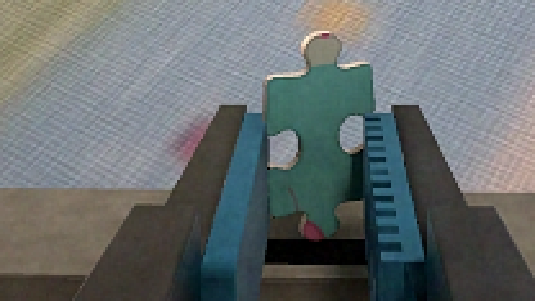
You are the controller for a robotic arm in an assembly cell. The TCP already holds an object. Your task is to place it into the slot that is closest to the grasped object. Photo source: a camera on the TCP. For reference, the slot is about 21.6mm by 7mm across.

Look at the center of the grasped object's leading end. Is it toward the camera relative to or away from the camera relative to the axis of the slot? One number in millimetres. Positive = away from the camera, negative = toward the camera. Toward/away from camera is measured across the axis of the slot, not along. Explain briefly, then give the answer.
Leading end at x=319, y=238, slot at x=316, y=251
Gap along the axis ≈ 2.1 mm
Pushed straight in, it lands at x=319, y=252
Its miss has a component of 0.3 px toward the camera
Scale that way ≈ 3.75 px/mm
Offset = 0.3 / 3.75 = 0.1 mm
Final answer: -0.1
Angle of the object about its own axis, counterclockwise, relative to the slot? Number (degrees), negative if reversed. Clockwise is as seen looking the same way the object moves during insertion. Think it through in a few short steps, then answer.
Across its leading end, its midline runs from x=301, y=241 to x=336, y=234
Matched to the slot, that would run from x=299, y=237 to x=338, y=238
So it's rolled about 25° counterclockwise
Final answer: 25
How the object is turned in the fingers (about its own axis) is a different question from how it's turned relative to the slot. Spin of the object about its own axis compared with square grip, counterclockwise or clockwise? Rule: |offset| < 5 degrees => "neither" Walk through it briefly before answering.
Across its leading end, its midline runs from x=301, y=241 to x=336, y=234
Square in the fingers, that would run from x=299, y=237 to x=338, y=238
So it's rolled about 25° counterclockwise
Final answer: counterclockwise
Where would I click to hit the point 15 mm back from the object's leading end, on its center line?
x=319, y=135
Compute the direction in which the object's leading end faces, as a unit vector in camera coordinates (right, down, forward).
[0.01, 0.97, 0.25]
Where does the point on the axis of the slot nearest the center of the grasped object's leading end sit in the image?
x=316, y=237
